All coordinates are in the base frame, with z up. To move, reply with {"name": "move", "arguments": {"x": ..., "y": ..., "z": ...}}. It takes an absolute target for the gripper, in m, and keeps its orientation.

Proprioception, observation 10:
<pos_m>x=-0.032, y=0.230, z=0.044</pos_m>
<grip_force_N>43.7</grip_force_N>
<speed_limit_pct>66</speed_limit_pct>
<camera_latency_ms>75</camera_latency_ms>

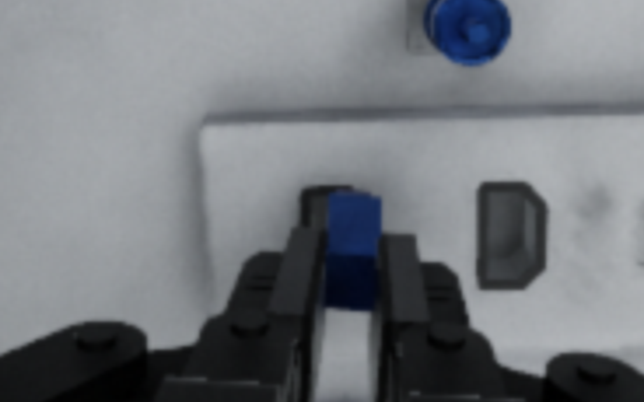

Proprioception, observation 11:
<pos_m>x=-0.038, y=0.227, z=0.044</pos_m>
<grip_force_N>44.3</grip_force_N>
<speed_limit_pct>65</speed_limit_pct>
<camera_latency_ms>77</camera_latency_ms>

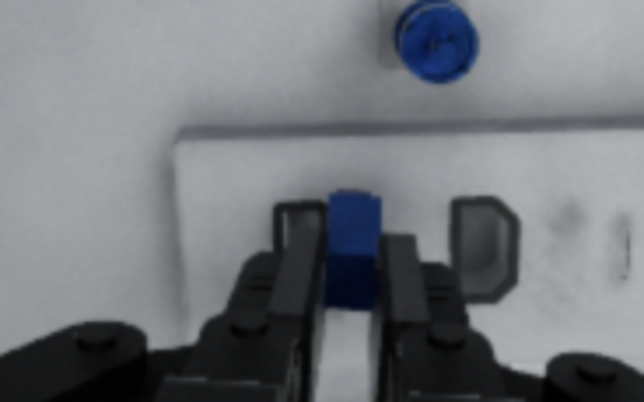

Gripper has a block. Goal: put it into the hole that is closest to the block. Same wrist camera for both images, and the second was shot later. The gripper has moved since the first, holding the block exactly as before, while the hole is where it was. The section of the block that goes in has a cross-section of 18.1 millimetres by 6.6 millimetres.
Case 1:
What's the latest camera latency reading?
77 ms

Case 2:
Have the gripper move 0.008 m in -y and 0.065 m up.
{"name": "move", "arguments": {"x": -0.038, "y": 0.219, "z": 0.109}}
